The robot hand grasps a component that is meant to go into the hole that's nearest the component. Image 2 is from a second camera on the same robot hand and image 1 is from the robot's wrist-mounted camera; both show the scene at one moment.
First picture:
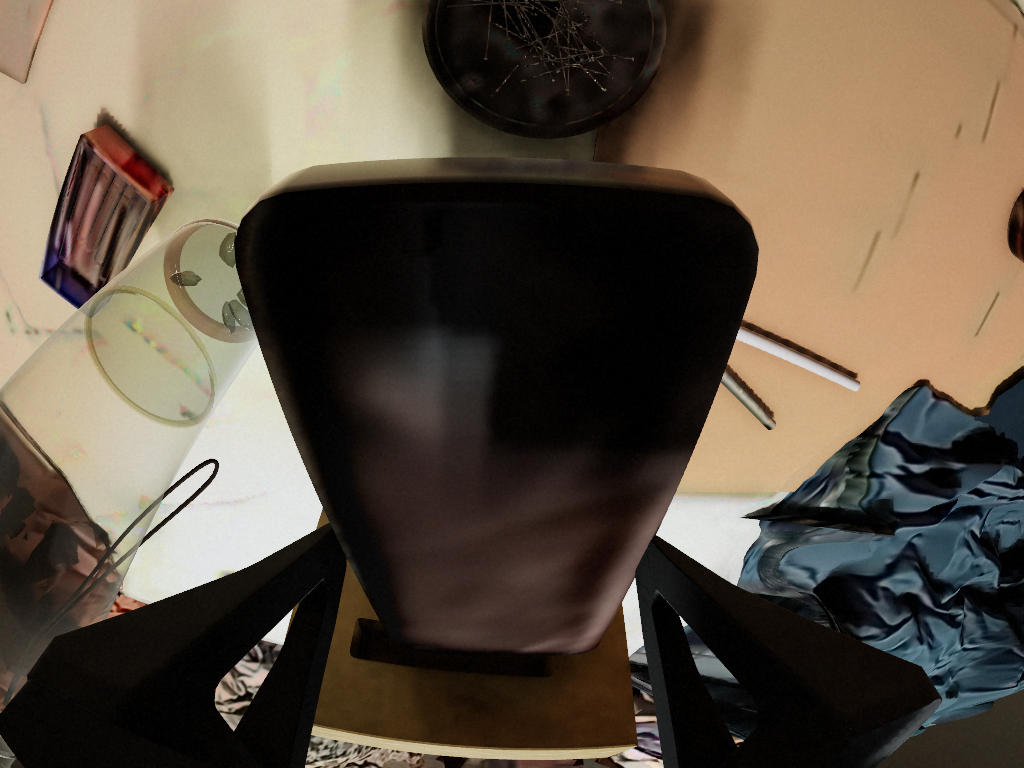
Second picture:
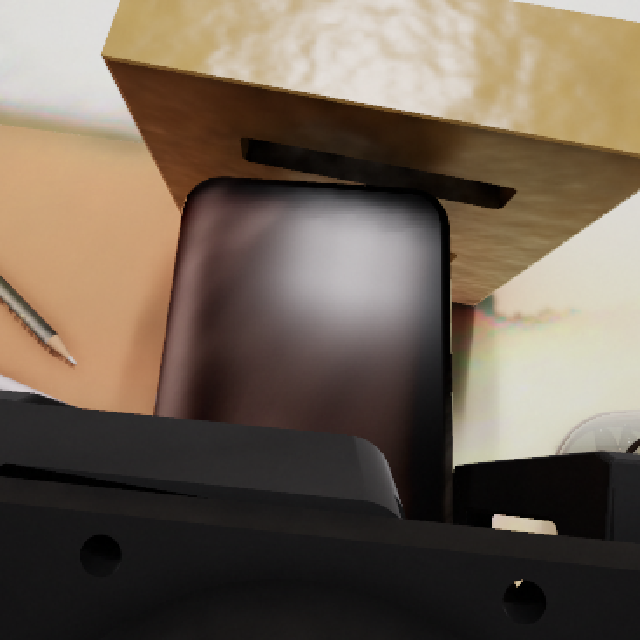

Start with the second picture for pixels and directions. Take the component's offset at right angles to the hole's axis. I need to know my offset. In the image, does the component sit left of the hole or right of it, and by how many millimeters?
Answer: Left of it, 16 mm
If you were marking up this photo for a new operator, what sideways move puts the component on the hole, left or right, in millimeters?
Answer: Right, 16 mm
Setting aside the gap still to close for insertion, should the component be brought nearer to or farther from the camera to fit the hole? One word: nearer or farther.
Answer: nearer
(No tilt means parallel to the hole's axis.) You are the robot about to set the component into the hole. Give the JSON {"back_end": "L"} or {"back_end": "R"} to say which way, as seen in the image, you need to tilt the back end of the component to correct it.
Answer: {"back_end": "L"}
